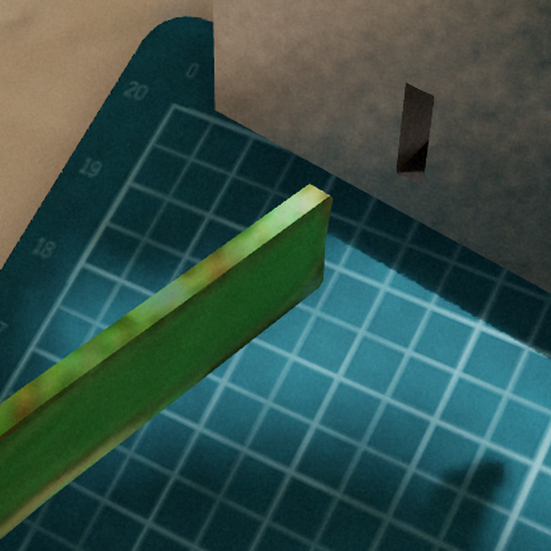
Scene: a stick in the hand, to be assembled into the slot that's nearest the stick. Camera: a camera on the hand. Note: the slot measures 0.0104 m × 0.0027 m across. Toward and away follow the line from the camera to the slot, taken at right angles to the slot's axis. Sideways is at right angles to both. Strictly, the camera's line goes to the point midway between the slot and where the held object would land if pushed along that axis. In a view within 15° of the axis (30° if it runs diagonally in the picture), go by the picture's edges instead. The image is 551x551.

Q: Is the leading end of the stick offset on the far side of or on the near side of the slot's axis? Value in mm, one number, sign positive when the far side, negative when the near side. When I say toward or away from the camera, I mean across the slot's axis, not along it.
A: -4.6
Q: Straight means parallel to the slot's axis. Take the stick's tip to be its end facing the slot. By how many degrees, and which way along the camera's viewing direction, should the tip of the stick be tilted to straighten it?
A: 5° toward the camera
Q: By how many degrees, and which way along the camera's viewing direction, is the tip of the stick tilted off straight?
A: 5° away from the camera
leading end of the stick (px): (320, 232)
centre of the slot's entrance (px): (414, 135)
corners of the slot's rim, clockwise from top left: (405, 82), (434, 96), (422, 186), (395, 172)
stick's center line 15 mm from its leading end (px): (181, 338)
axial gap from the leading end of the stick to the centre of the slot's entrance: 16.5 mm
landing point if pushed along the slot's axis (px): (442, 111)
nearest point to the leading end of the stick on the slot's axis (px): (294, 254)
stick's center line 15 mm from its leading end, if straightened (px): (189, 362)
